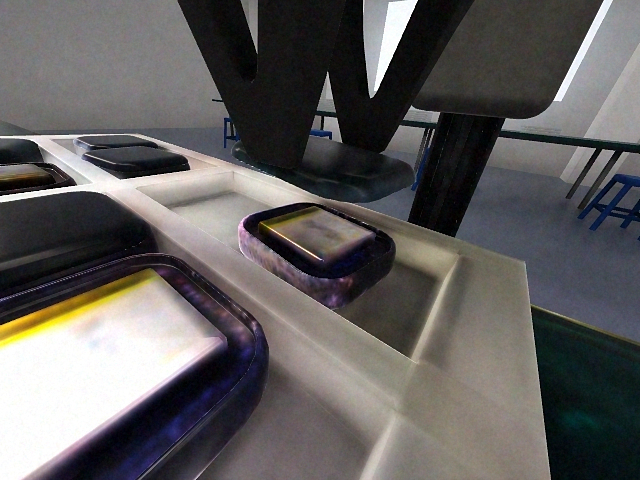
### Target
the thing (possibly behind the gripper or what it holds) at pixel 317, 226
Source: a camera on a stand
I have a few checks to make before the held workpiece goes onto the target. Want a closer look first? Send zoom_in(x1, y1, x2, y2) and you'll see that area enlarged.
zoom_in(180, 60, 500, 380)
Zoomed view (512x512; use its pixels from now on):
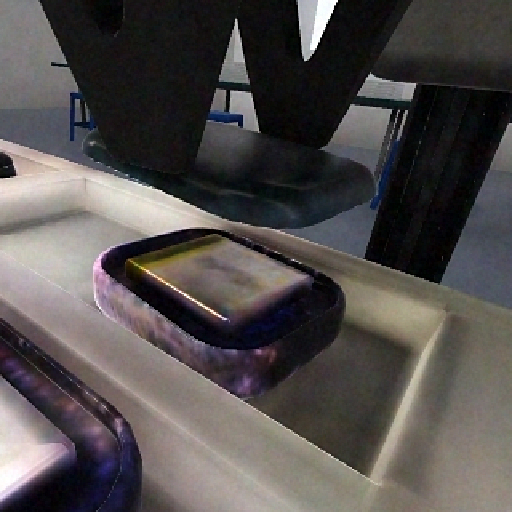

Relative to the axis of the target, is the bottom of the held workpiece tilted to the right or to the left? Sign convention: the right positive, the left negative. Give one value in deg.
-3

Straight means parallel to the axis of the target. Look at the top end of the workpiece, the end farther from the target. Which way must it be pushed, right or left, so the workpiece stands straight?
Left

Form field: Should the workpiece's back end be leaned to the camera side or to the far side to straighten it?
The back end should be leaned 3° to the far side.

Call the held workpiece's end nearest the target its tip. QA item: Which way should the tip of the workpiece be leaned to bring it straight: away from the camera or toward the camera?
The tip should be leaned 3° toward the camera.

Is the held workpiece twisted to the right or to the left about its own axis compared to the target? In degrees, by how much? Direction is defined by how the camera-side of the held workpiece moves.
right, 3°

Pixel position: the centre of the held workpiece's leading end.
(229, 168)

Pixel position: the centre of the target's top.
(220, 265)

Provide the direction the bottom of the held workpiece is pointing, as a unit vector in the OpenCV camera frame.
[-0.13, 0.84, 0.53]

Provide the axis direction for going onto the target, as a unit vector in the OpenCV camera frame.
[-0.09, 0.87, 0.49]

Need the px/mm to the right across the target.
4.9

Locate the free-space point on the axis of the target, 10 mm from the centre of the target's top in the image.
(224, 218)

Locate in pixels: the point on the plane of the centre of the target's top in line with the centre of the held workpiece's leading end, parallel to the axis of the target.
(220, 265)

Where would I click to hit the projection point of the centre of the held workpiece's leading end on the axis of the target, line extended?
(229, 168)
